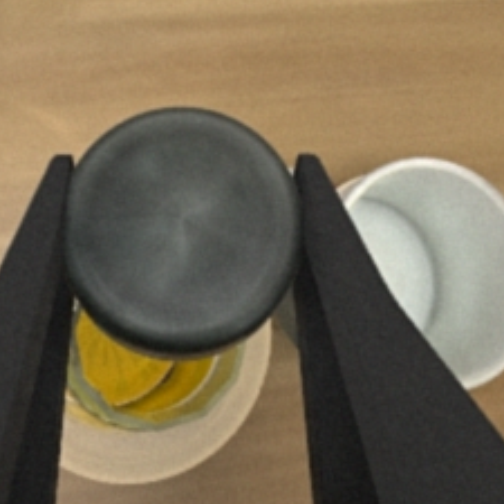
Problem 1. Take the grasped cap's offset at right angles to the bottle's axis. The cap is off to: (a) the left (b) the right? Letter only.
b

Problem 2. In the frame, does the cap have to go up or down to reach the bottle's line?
It has to go down in the frame.

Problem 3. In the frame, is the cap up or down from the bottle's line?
It's up from the line in the frame.

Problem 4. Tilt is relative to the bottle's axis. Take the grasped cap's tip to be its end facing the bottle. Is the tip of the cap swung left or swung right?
It's swung right.

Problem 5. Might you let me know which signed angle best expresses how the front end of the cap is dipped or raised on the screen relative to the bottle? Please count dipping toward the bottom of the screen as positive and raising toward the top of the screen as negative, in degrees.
+7°
